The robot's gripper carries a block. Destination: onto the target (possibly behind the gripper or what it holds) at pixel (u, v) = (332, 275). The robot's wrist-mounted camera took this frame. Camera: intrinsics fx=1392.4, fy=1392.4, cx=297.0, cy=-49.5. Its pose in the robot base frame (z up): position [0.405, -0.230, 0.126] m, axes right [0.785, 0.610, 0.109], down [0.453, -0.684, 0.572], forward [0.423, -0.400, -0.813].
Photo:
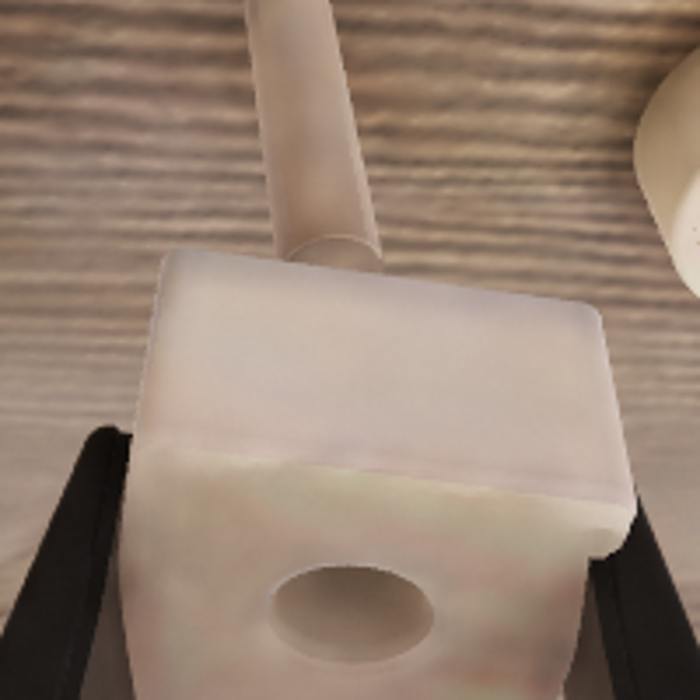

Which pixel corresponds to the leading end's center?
(353, 412)
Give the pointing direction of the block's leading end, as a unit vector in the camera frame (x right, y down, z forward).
[0.04, -0.54, 0.84]
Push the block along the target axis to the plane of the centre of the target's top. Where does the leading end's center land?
(327, 259)
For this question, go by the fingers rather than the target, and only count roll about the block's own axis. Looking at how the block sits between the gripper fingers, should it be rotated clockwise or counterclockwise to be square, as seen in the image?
Counterclockwise
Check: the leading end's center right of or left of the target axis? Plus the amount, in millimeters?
0.2 mm left
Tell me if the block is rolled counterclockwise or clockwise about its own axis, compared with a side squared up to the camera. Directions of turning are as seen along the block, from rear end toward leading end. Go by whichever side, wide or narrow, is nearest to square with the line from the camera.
Clockwise
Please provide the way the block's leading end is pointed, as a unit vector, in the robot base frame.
[0.14, 0.05, -0.99]
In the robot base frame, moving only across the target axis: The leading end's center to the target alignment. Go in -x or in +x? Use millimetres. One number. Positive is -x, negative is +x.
-1.6
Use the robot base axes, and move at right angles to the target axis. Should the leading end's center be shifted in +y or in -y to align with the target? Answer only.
-y
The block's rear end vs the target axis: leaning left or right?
Left
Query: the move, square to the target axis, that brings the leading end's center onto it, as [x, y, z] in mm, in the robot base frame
[1.6, -1.3, 0.0]
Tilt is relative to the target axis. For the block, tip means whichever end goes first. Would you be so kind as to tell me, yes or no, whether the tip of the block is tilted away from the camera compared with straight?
Yes
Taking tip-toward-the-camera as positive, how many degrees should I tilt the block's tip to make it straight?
4 degrees
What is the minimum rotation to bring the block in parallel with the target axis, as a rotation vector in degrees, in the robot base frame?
[-3, 8, 0]
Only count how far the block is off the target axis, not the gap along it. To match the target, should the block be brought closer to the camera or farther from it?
Farther
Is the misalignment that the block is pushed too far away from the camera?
No
